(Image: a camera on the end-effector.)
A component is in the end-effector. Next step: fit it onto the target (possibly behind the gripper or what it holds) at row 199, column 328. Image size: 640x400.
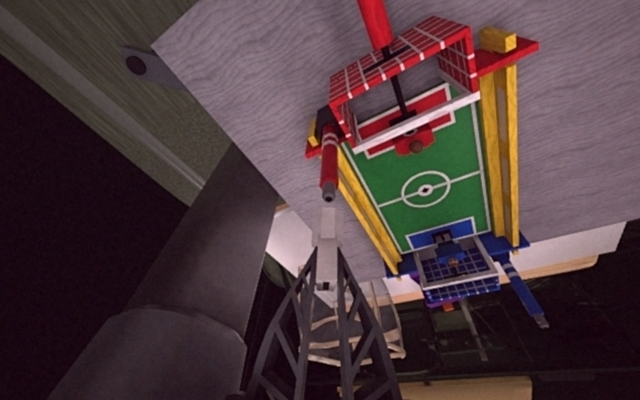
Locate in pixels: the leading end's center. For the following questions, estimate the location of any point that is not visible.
[328, 214]

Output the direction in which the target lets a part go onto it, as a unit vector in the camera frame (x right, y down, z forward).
[0.04, -0.67, 0.74]

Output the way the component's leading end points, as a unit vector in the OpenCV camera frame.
[0.05, -0.83, 0.56]

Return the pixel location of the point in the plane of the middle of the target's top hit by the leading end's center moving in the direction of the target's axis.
[328, 194]

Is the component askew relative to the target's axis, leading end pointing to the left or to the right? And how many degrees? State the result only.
0.4° right

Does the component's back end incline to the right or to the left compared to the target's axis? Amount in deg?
0.4° left

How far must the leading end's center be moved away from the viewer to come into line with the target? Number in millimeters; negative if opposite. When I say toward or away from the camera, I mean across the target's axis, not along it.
3.5

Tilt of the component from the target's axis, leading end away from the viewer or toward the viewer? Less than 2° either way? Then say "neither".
Toward

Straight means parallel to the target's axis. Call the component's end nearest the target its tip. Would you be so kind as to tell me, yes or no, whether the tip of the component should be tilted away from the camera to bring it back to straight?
Yes

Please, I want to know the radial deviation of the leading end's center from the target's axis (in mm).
3.5

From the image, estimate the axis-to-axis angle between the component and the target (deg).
13.8
